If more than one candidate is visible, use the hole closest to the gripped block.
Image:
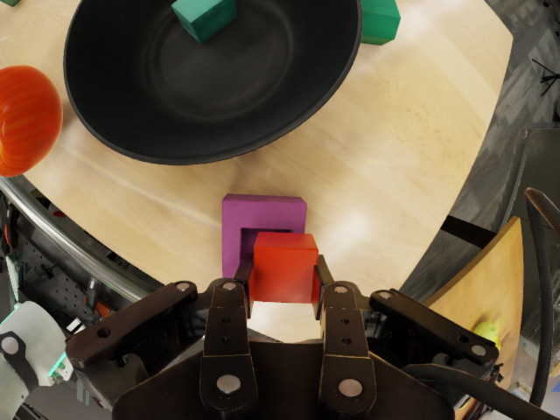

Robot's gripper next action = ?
Tilt the gripped block's back end 5° to the right, pivoting on its leading end. Shift the gripped block 11.1 mm to the left and 1.5 mm nearer to the camera. Then push it straight in.
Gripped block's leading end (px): [284, 257]
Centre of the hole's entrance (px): [265, 253]
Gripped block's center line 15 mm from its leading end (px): [284, 267]
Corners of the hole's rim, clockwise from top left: [240, 227], [293, 229], [289, 277], [239, 275]
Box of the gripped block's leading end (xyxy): [257, 230, 312, 281]
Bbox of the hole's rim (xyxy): [239, 227, 293, 277]
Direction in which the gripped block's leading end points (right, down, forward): [0.01, -0.21, 0.98]
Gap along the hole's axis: 6.9 mm
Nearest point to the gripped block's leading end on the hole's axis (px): [266, 257]
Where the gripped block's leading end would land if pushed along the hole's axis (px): [283, 253]
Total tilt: 5°
